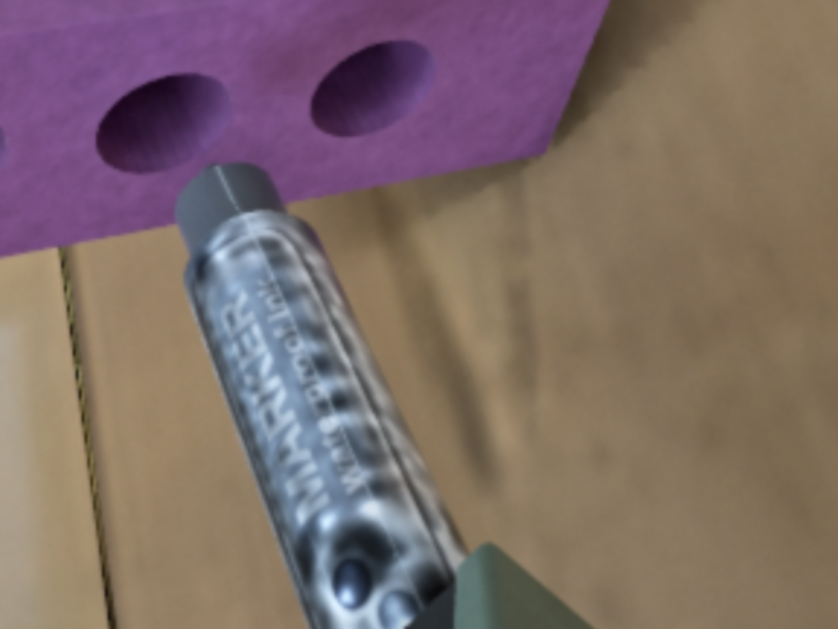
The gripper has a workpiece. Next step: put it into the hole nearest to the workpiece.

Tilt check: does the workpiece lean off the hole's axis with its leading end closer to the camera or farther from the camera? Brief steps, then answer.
If it were straight, the workpiece would be seen about 54° from end-on
It's seen about 45° from end-on
Its rear end leans 54 - 45 = 9° closer to the camera, so its leading end points farther from the camera
Answer: farther

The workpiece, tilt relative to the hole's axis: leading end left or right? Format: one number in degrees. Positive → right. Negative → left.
1

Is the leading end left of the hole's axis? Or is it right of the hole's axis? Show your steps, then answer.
Leading end at (210, 168), hole at (165, 124)
Gap along the axis ≈ 10.2 mm
Pushed straight in, it lands at (187, 115)
Its miss has a component of 24.0 px right
Scale that way ≈ 6.81 px/mm
Offset = 24.0 / 6.81 = 3.5 mm
Answer: right

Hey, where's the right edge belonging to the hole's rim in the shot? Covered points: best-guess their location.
(231, 95)

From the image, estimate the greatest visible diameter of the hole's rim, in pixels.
144 px

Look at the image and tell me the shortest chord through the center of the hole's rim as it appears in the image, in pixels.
88 px

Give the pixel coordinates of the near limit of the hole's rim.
(146, 82)

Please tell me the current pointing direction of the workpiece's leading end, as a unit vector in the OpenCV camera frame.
[-0.28, -0.55, 0.79]

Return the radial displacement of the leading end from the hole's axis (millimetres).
3.5 mm
